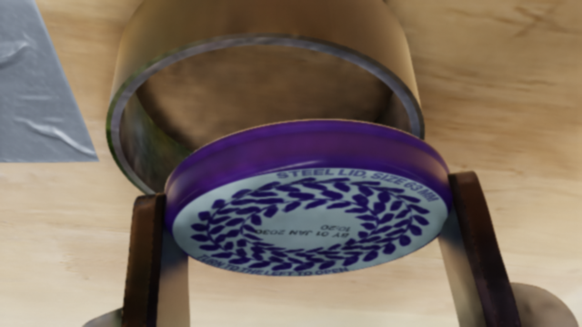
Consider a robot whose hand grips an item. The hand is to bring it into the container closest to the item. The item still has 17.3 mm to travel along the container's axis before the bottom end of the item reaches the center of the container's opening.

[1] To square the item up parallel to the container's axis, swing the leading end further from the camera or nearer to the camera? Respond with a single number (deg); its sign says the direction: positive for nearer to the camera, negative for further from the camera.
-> -5

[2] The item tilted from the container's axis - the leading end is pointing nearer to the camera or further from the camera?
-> nearer

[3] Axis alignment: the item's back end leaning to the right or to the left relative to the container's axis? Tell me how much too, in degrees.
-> right, 2 degrees

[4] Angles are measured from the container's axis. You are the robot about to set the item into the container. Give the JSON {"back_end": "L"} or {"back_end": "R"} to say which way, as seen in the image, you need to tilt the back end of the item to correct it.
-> {"back_end": "L"}

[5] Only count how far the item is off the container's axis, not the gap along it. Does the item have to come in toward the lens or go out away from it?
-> out

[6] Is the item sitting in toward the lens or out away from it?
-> in
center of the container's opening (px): (267, 154)
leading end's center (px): (307, 197)
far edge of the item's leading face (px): (303, 247)
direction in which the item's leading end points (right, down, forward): [-0.05, -0.87, 0.50]
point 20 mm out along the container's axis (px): (267, 219)
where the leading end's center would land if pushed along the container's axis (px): (304, 140)
